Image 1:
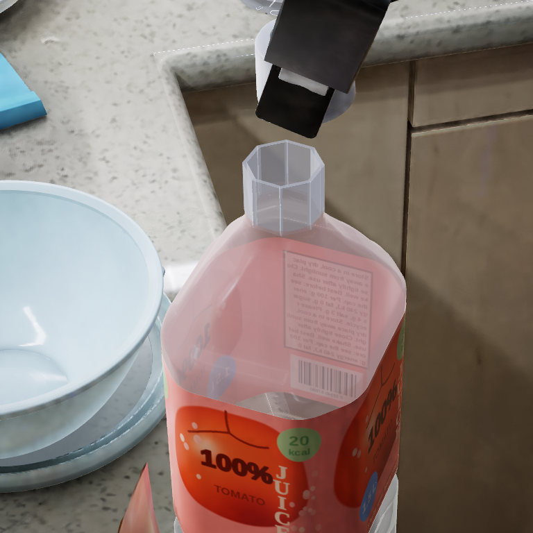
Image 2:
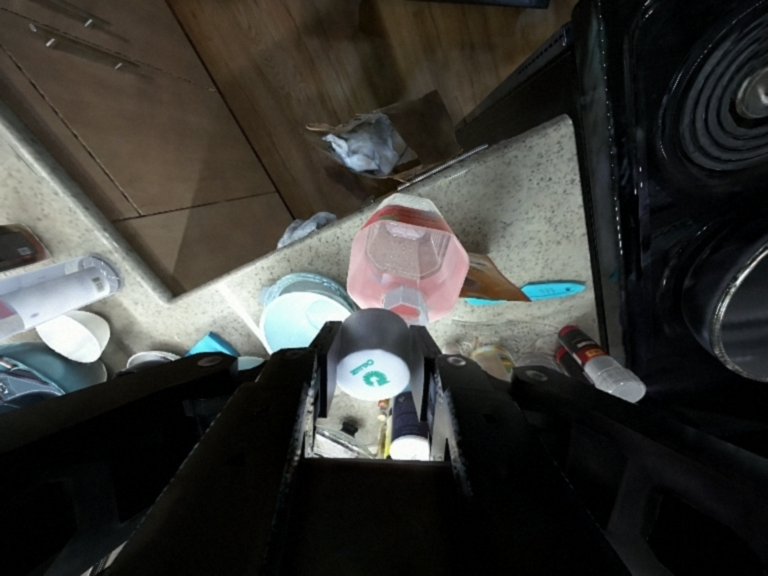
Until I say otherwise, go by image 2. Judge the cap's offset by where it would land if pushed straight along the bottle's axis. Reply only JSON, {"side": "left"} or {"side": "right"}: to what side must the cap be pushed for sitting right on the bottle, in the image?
{"side": "right"}
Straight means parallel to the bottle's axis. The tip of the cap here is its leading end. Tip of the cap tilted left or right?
Left
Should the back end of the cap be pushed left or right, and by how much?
Left, 6°
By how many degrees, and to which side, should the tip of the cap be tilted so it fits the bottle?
6° to the right
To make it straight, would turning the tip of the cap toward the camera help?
No
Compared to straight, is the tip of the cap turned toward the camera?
Yes
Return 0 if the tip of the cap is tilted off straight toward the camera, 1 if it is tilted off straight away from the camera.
0
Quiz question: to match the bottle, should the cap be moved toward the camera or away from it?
Away from it
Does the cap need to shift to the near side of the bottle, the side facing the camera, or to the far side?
far
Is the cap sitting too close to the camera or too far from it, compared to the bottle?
Too close
